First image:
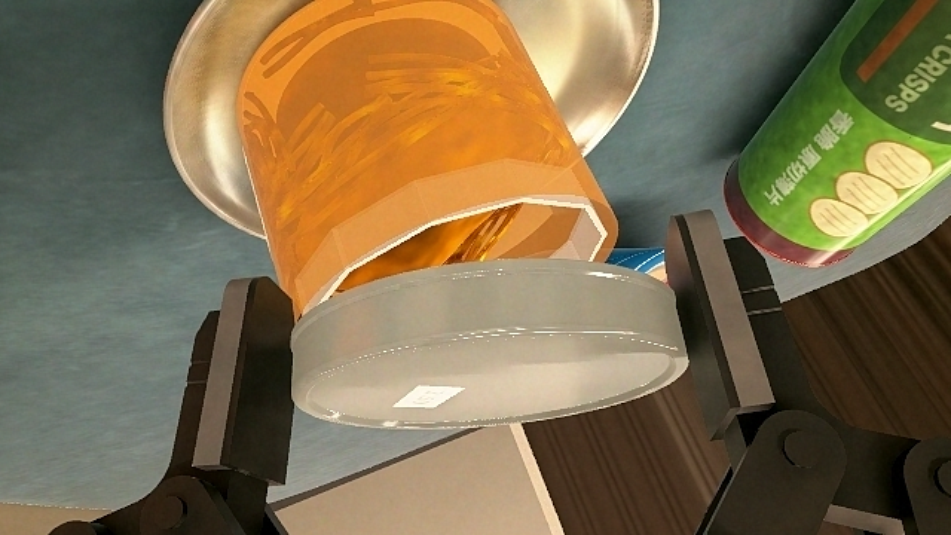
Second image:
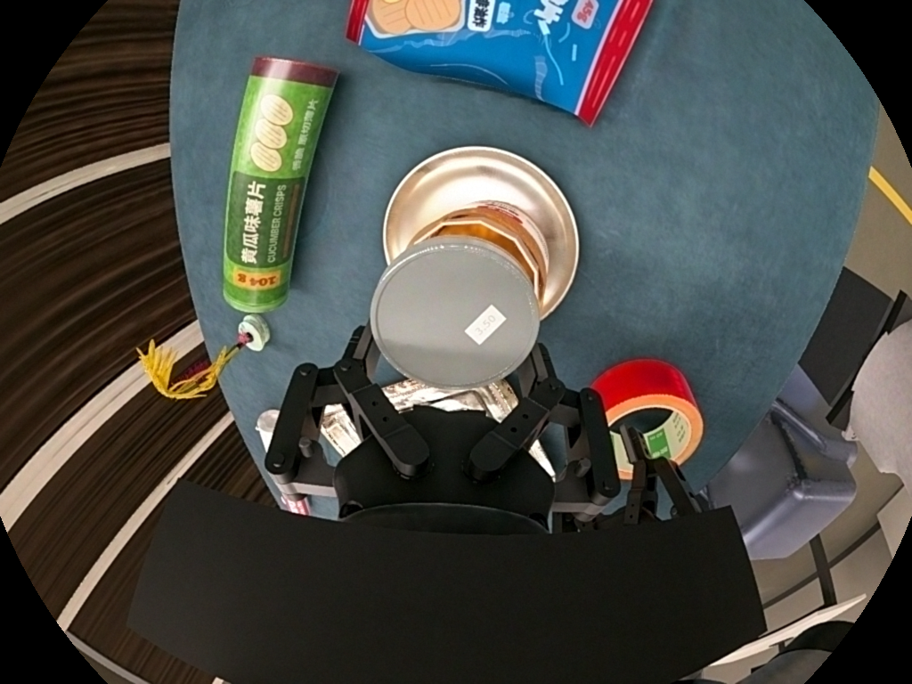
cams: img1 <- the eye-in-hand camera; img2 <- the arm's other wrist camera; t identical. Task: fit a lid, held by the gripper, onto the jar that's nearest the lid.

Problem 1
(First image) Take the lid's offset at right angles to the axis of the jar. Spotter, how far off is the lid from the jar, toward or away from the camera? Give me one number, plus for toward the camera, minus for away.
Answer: +8 mm
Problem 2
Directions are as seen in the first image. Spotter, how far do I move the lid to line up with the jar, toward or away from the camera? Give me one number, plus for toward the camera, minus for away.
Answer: -8 mm
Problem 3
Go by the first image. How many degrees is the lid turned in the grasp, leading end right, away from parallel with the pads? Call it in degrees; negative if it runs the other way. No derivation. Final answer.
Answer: -0.5
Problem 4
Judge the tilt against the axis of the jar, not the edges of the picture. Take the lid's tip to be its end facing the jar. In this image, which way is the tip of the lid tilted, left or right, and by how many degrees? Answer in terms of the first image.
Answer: Right, 15.0 degrees
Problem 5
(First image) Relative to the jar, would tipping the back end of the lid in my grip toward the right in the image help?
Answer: Yes
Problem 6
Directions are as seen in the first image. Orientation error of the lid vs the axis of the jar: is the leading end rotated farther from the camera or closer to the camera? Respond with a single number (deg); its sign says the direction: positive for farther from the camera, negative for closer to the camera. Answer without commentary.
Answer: -0.3
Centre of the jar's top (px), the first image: (462, 294)
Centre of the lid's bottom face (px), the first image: (486, 336)
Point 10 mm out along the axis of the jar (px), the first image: (476, 329)
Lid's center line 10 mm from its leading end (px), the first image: (490, 380)
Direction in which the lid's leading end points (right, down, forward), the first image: [-0.08, -0.91, 0.40]
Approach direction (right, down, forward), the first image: [-0.34, -0.85, 0.41]
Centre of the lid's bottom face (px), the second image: (455, 313)
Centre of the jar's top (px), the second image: (467, 289)
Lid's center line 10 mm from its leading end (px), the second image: (454, 323)
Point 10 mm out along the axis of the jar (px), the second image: (463, 296)
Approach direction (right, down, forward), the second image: [0.27, -0.51, 0.82]
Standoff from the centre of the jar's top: 15 mm
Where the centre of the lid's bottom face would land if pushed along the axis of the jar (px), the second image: (462, 302)
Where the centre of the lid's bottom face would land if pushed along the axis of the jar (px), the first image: (464, 279)
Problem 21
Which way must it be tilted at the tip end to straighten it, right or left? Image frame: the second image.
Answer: right
